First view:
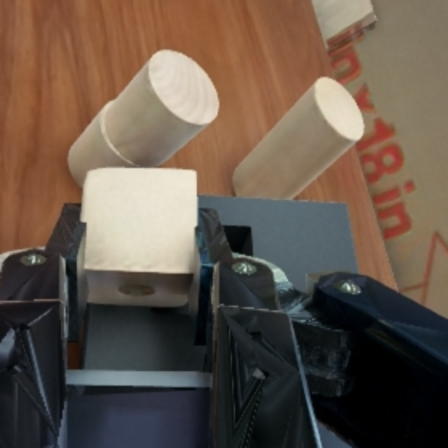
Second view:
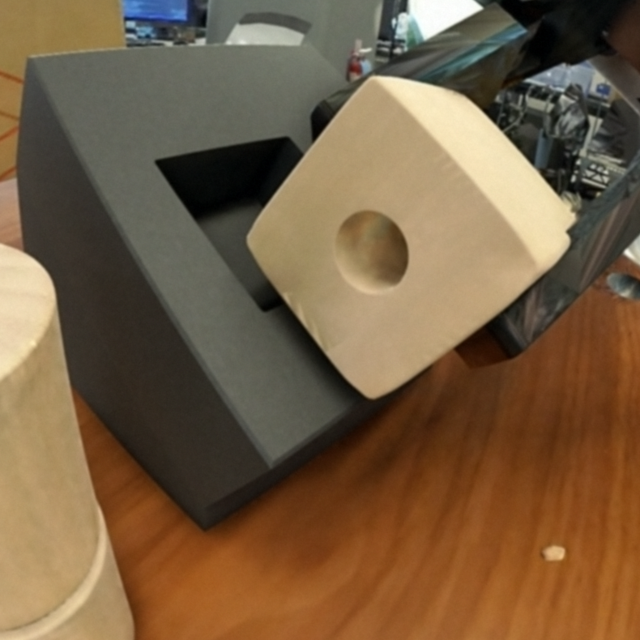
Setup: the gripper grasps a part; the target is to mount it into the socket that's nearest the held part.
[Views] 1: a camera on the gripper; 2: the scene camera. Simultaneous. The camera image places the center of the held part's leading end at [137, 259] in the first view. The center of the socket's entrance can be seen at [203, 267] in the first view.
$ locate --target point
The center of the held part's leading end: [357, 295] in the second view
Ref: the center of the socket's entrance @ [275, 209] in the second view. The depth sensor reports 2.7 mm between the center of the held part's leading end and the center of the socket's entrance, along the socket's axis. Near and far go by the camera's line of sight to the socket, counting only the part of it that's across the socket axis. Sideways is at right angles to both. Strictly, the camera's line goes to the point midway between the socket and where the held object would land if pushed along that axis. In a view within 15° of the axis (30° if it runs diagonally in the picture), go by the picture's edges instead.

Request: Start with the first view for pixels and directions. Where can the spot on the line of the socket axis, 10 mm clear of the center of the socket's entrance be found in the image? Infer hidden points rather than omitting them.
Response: [208, 251]
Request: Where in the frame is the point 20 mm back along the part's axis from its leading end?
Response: [138, 232]
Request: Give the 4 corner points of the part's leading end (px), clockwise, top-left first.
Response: [92, 213], [185, 218], [185, 308], [85, 304]
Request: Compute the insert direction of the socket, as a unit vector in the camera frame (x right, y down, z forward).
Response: [-0.06, 0.47, 0.88]
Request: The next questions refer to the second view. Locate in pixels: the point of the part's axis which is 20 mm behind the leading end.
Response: [443, 210]
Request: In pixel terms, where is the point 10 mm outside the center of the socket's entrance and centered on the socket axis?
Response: [301, 168]
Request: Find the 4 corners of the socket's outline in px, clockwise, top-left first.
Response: [153, 159], [288, 135], [386, 254], [258, 315]
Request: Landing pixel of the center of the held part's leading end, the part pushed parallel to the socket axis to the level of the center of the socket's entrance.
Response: [348, 304]
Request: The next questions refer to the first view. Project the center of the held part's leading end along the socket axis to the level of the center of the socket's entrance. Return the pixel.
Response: [137, 263]
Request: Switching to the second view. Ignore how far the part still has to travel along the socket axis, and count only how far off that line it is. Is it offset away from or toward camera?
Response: Toward
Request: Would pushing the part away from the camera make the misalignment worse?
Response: No
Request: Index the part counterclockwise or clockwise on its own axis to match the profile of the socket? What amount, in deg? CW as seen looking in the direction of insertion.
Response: 0°
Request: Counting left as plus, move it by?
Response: 19.0 mm
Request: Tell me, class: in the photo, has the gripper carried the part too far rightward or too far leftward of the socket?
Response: It has carried it too far rightward.
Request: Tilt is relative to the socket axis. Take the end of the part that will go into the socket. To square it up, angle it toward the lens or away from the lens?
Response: Away from the lens
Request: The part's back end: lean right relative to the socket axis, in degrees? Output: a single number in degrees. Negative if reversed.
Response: +3
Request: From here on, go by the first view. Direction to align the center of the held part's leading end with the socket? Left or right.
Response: Right
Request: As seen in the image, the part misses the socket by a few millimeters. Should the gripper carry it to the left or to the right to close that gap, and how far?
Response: To the right, 20.2 mm
